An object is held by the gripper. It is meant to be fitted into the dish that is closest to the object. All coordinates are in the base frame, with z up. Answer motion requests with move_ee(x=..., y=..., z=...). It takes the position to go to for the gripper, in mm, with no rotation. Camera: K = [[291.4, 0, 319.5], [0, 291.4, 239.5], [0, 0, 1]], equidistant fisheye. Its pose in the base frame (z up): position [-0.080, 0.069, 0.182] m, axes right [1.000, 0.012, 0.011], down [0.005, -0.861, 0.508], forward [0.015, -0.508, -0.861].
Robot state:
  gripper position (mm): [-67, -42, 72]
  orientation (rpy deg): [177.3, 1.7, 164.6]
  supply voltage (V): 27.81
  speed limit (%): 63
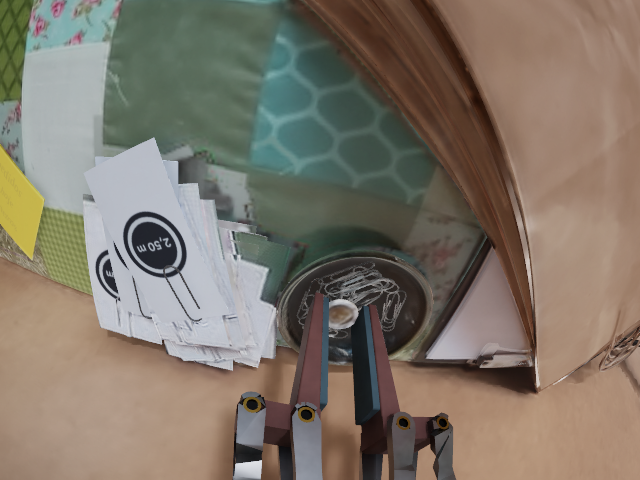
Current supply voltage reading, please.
27.81 V
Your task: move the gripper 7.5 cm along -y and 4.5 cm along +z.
move_ee(x=-67, y=-117, z=117)
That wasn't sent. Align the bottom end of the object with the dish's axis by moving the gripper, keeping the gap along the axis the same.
move_ee(x=-57, y=-50, z=72)
